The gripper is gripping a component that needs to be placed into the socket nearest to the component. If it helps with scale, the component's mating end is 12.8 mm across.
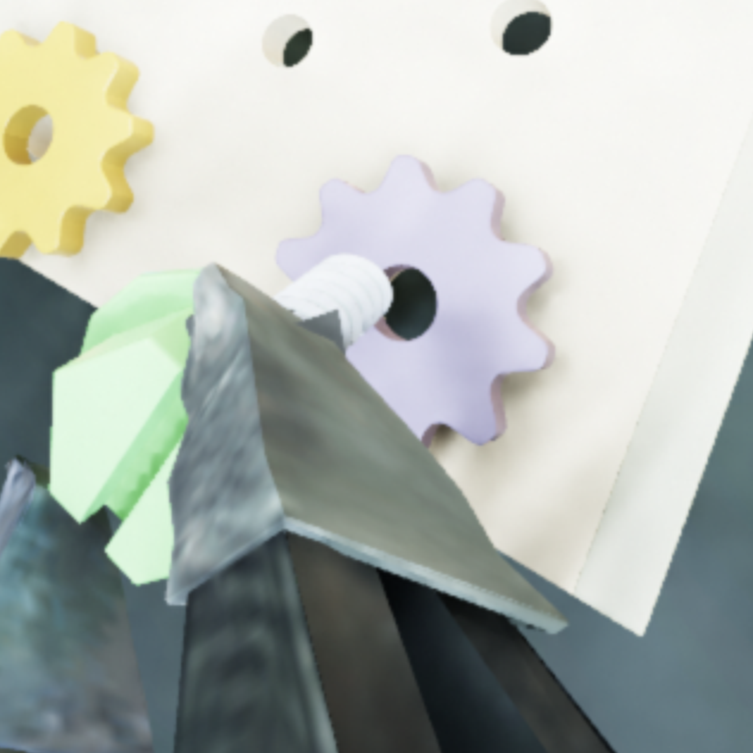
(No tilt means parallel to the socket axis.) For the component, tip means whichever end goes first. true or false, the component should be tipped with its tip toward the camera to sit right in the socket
false

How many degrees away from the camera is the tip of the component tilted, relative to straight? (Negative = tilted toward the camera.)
-2°

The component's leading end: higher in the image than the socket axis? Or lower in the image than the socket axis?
Higher

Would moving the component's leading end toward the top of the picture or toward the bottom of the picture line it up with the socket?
Down

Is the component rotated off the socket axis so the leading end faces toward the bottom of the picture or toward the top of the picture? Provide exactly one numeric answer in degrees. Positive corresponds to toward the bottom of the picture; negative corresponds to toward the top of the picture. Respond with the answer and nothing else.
-21

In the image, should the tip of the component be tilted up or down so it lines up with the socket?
down

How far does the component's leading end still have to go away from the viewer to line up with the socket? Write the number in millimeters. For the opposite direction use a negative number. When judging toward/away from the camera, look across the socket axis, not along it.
+2
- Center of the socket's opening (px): [401, 302]
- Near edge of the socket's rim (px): [437, 307]
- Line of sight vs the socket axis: 18°
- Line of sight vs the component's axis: 29°
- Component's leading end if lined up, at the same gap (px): [346, 296]
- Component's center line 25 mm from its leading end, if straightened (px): [298, 276]
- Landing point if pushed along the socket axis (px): [413, 293]
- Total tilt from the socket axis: 21°
